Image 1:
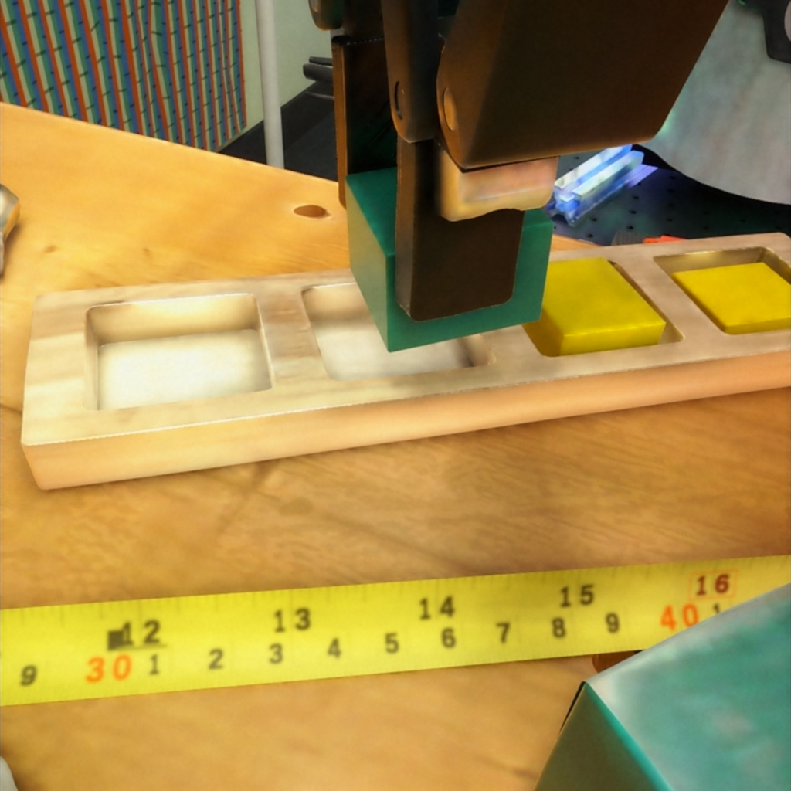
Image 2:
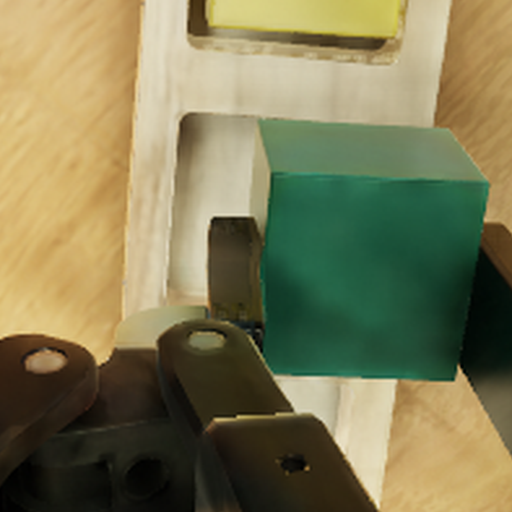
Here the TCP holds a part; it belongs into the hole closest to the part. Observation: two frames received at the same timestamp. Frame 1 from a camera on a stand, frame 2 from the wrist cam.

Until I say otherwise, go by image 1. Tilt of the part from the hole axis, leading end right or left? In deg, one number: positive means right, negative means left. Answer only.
5.1

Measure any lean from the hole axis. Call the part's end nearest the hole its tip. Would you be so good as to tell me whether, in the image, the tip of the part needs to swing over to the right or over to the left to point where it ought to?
It needs to swing 5.1° over to the left.

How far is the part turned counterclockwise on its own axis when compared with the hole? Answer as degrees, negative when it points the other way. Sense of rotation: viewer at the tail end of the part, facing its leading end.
1.4

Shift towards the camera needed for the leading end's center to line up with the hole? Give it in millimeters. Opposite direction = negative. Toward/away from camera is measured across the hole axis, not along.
-7

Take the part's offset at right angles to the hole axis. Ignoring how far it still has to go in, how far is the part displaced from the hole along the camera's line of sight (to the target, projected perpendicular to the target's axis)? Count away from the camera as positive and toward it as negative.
-7 mm

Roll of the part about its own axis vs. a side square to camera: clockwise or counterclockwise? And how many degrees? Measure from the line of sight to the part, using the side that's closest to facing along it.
20.3° counterclockwise

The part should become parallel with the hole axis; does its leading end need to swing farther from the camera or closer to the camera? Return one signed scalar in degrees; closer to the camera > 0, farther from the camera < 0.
4.2
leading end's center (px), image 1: (441, 294)
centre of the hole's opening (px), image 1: (394, 324)
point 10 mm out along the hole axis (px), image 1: (397, 289)
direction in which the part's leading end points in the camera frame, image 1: [0.02, 0.72, 0.70]
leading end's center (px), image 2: (342, 216)
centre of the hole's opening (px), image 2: (273, 223)
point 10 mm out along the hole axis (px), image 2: (278, 242)
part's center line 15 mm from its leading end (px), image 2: (357, 256)
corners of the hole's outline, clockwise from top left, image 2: (179, 110), (391, 127), (362, 330), (162, 315)
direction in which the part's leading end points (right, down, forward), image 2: [-0.03, -0.38, 0.92]
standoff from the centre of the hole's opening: 14 mm
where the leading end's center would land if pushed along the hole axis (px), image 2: (331, 192)
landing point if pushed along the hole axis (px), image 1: (434, 345)

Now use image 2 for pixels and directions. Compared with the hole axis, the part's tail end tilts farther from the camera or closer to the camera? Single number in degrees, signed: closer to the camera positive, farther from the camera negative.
-6.6

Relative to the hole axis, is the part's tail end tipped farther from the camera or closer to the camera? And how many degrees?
6.6° farther
